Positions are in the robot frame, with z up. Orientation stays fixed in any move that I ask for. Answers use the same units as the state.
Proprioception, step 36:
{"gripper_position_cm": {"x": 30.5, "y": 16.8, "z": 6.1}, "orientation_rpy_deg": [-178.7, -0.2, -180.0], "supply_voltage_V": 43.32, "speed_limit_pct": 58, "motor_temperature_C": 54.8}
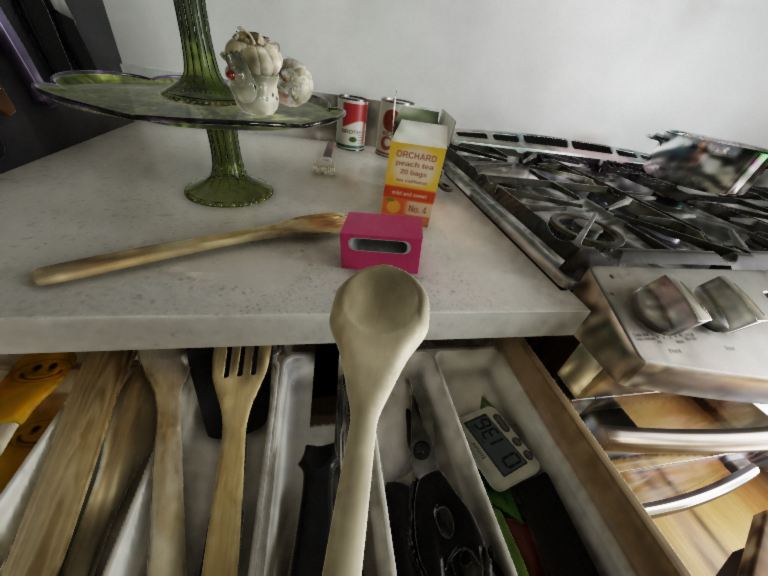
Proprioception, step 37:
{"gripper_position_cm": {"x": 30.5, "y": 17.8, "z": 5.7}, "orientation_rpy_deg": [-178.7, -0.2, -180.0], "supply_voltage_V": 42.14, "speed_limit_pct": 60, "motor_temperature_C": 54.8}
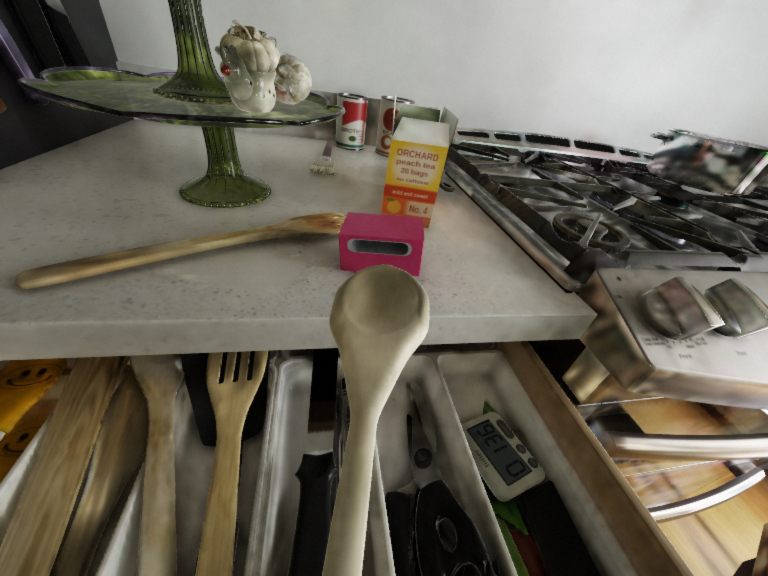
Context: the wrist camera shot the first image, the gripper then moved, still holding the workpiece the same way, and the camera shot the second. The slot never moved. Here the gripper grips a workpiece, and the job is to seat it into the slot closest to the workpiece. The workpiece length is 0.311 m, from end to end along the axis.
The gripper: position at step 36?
{"x": 30.5, "y": 16.8, "z": 6.1}
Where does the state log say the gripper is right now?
{"x": 30.5, "y": 17.8, "z": 5.7}
